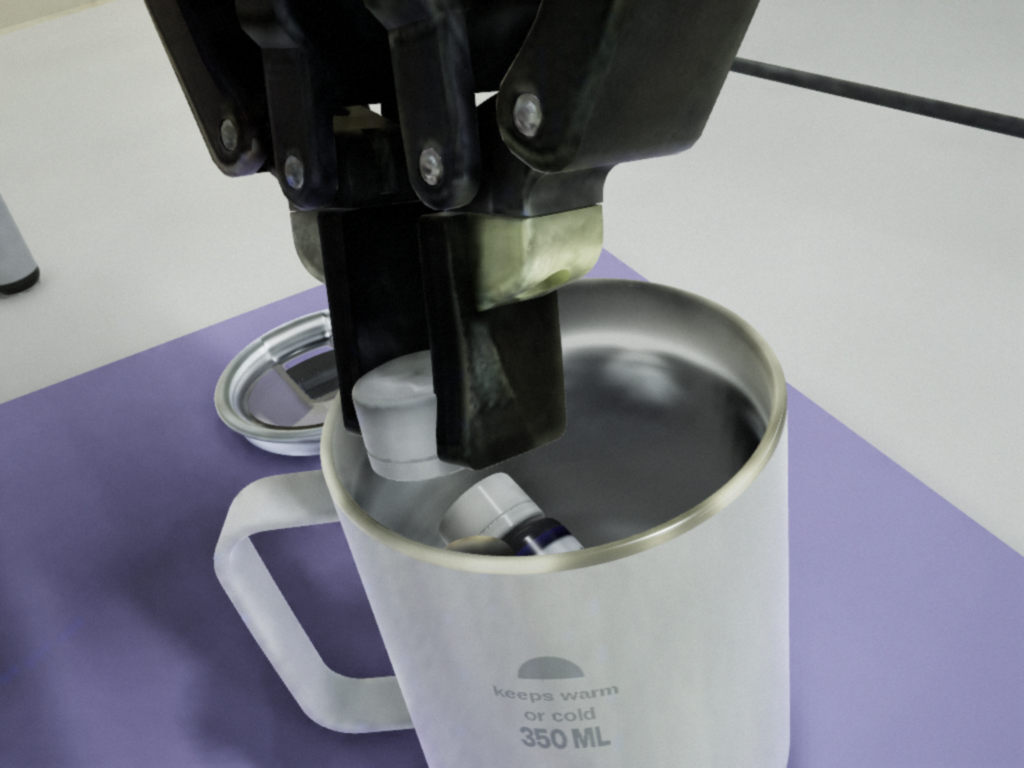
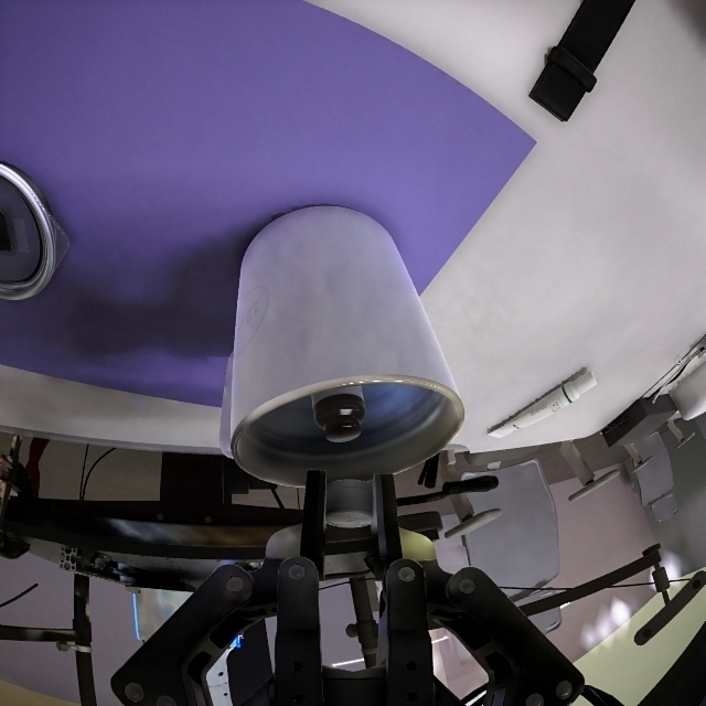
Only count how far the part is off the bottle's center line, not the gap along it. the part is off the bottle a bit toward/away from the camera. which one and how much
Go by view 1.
away, 1.4 mm
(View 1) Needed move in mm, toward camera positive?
1.4 mm
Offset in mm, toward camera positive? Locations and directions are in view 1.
-1.4 mm
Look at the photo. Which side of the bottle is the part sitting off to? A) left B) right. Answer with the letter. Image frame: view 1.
A
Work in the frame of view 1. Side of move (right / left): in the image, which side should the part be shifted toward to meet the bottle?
Right
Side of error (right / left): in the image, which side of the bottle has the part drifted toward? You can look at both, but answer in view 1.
Left
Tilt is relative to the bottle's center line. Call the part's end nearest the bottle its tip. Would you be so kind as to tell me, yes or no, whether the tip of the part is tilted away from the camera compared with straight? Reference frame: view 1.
No
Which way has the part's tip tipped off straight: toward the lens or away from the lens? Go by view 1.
Toward the lens, by 12°.
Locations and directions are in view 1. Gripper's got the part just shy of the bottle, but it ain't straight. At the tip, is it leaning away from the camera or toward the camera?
Toward
